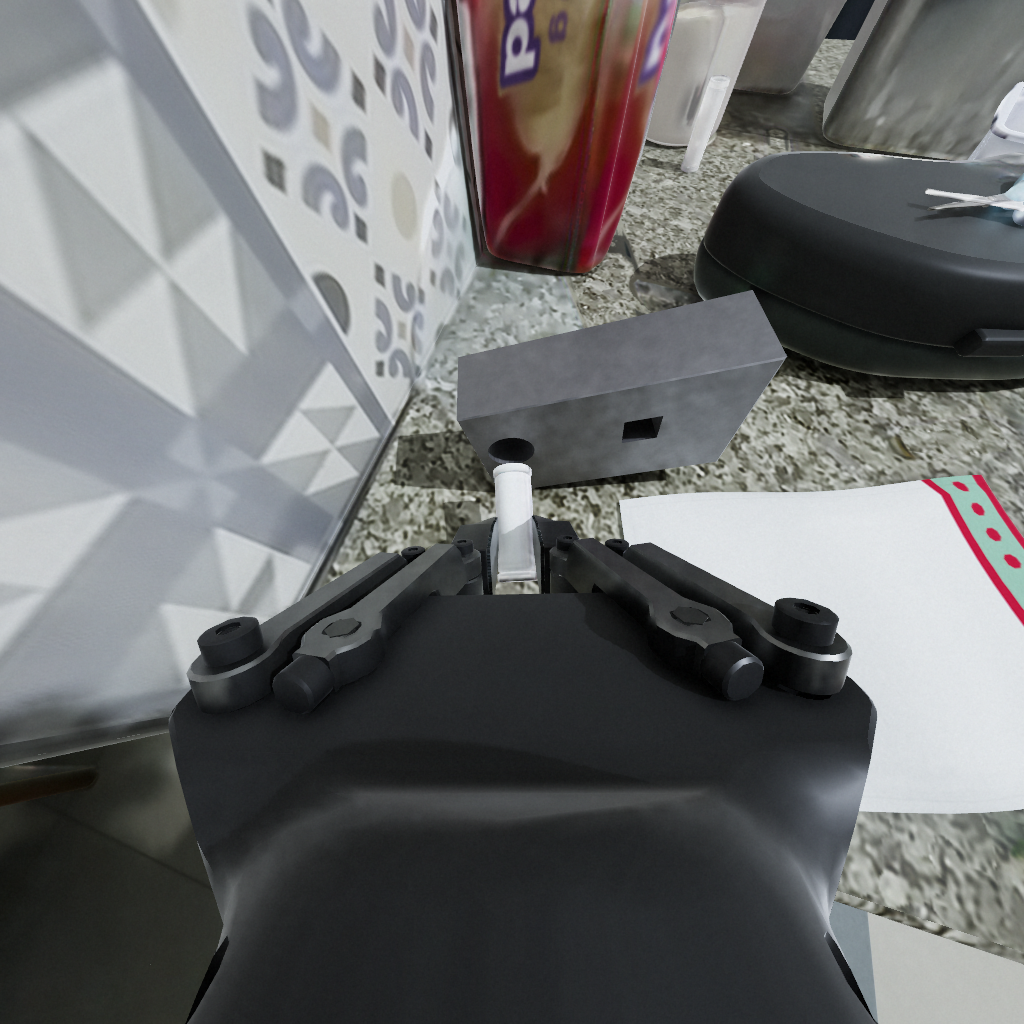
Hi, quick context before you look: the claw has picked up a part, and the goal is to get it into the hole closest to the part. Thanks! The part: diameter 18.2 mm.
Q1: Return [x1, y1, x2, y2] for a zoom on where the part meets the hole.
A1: [410, 410, 630, 630]
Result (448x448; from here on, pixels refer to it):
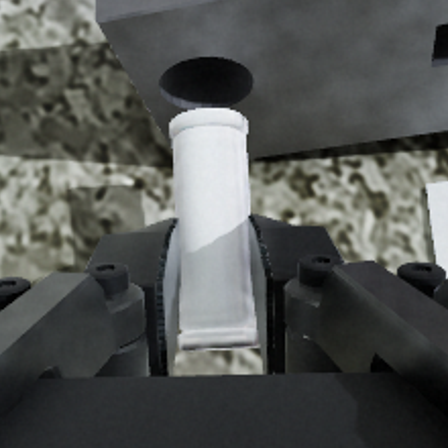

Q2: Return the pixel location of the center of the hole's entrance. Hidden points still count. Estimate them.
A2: (206, 85)

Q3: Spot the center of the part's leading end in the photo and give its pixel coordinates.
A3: (208, 121)

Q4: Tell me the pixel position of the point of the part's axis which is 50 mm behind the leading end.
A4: (219, 335)

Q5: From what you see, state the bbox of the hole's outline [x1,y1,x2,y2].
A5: [159, 57, 253, 110]

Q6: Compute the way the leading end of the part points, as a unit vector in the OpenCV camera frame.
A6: [-0.05, -0.97, 0.23]

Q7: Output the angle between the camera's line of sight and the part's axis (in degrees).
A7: 70°

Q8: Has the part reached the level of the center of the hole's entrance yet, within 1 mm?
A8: no

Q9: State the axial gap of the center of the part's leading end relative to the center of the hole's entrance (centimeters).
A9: 0.98 cm

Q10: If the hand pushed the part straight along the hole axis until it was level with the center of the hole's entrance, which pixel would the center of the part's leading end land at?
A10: (206, 86)

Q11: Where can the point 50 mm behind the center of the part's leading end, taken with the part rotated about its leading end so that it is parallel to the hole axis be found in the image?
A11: (218, 329)

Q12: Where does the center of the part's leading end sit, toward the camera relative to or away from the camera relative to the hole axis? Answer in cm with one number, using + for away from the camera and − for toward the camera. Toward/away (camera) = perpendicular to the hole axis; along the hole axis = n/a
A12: 0.04

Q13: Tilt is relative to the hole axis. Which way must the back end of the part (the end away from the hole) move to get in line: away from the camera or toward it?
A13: Toward it

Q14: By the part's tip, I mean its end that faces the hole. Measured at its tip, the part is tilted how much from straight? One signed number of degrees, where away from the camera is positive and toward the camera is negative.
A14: -10°

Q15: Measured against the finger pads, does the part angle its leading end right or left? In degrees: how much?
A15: left, 1°

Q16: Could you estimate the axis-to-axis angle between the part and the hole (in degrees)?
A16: 10°
